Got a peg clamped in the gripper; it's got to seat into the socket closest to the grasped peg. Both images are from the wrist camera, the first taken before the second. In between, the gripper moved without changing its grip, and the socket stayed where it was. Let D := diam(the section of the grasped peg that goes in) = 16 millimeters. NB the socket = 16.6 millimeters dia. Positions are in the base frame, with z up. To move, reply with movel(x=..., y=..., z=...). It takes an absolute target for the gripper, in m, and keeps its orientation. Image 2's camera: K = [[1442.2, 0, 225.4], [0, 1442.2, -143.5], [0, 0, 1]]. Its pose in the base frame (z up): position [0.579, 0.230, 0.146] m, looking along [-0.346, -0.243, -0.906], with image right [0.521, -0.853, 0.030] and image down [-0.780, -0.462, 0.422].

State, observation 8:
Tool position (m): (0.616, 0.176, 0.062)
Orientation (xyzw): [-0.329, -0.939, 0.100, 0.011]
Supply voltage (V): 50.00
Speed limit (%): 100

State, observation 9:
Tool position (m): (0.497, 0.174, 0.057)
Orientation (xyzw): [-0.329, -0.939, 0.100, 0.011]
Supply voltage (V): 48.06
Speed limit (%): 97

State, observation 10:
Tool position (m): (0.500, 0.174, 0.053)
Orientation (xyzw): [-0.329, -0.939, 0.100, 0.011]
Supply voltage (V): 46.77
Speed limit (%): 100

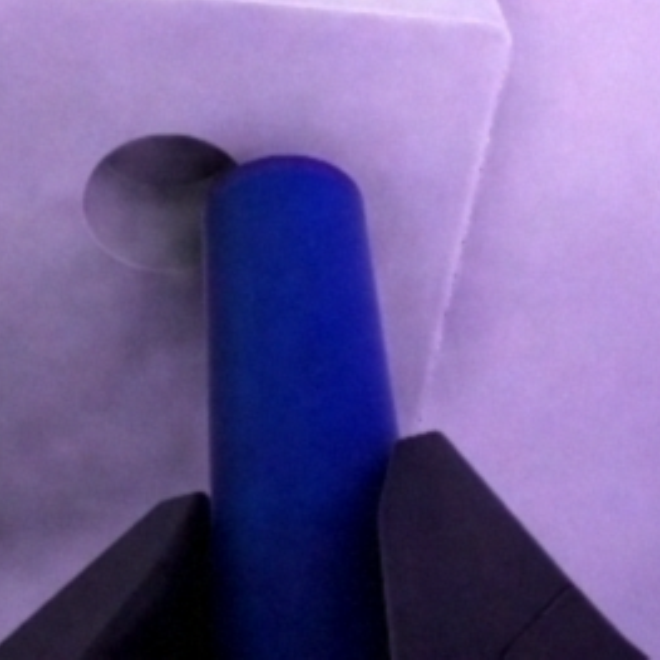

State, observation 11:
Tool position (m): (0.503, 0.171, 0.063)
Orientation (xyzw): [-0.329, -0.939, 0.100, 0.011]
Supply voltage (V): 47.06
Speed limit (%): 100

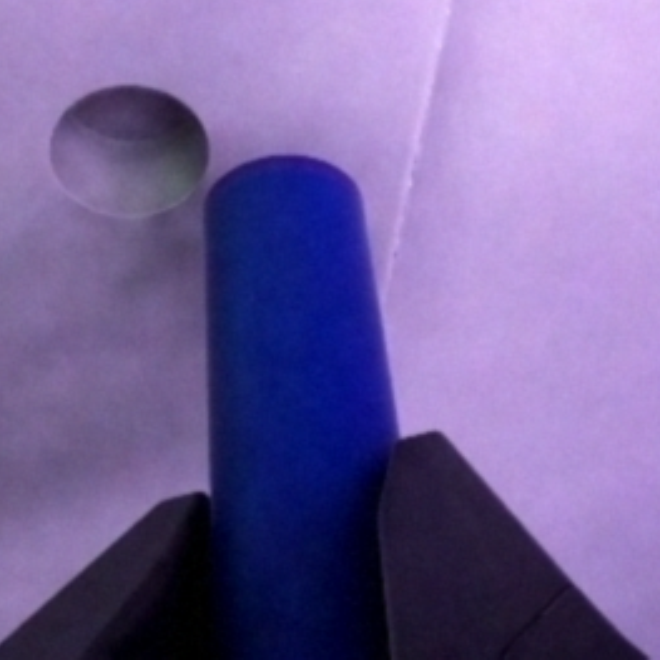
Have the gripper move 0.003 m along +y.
movel(x=0.503, y=0.174, z=0.063)
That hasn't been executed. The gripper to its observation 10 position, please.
movel(x=0.500, y=0.174, z=0.053)
